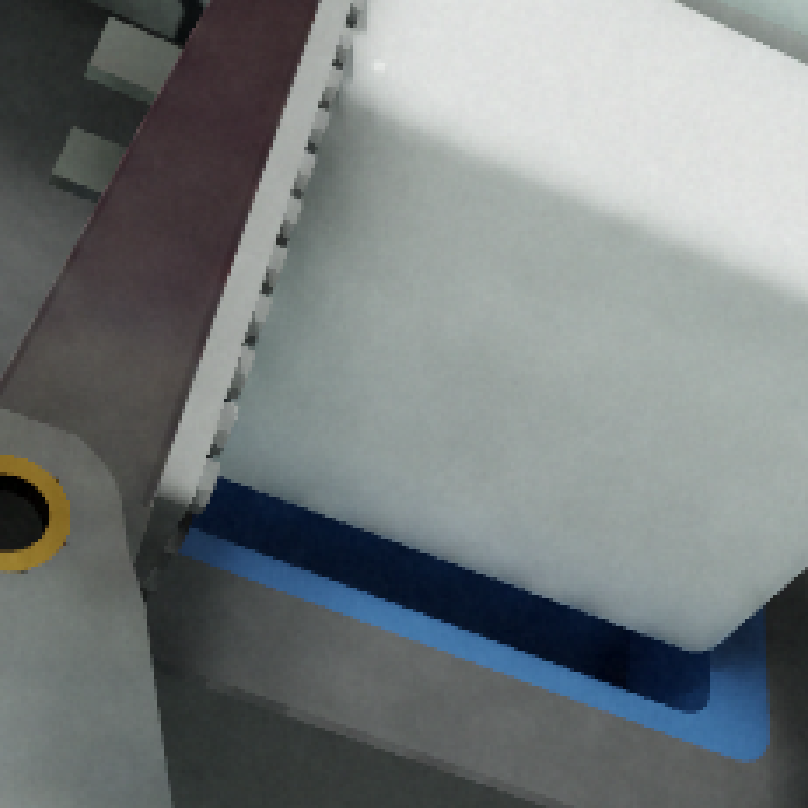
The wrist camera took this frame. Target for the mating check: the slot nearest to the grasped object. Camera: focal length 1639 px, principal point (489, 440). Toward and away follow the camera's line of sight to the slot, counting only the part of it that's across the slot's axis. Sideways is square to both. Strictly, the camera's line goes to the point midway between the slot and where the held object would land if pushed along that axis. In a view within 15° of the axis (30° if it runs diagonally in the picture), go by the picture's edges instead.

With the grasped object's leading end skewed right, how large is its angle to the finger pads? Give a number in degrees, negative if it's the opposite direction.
0
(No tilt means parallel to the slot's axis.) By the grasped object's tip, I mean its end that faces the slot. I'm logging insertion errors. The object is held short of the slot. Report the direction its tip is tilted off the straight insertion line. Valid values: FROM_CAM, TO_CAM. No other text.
FROM_CAM
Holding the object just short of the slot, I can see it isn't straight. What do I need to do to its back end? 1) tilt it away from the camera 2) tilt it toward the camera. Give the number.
1
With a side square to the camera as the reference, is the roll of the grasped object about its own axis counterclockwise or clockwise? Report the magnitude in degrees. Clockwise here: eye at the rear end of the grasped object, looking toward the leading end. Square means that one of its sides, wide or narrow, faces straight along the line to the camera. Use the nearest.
21 degrees counterclockwise
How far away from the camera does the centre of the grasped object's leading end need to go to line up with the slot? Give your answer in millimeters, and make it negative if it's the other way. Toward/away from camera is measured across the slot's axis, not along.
-3
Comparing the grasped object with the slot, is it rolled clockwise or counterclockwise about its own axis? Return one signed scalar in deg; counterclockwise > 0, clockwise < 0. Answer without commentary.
0
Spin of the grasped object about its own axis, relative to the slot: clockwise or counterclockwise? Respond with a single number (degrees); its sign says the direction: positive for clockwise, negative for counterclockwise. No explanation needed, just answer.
0
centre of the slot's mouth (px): (442, 500)
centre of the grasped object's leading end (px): (457, 465)
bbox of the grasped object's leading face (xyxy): [150, 267, 712, 665]
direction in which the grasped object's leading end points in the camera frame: [-0.42, 0.54, 0.73]
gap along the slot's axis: 2 mm
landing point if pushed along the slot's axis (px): (447, 479)
